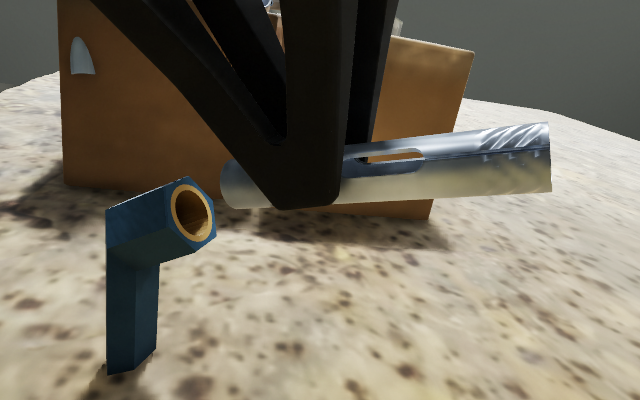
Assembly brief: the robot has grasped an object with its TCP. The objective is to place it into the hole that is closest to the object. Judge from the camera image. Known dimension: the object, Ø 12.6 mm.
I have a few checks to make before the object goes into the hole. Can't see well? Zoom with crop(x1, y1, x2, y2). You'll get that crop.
crop(110, 0, 450, 340)
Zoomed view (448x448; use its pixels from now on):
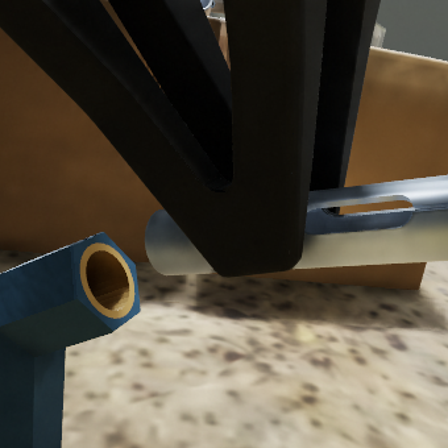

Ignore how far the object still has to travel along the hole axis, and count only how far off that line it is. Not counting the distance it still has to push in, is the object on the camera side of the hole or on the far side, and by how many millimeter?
On the camera side, 5.7 mm.

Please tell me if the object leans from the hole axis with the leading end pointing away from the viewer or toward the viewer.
away

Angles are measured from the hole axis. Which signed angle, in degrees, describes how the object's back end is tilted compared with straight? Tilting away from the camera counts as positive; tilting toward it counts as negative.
-8°

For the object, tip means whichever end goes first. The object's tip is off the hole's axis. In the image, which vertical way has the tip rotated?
Up

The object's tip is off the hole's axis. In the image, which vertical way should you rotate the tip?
Down
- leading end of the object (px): [166, 242]
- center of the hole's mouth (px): [108, 280]
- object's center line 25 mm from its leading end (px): [284, 232]
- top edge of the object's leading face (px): [160, 209]
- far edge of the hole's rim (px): [126, 273]
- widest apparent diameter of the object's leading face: 67 px
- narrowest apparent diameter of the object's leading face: 42 px
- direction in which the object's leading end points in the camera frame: [-0.88, 0.05, 0.47]
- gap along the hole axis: 20.0 mm
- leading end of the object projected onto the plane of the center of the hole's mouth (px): [86, 272]
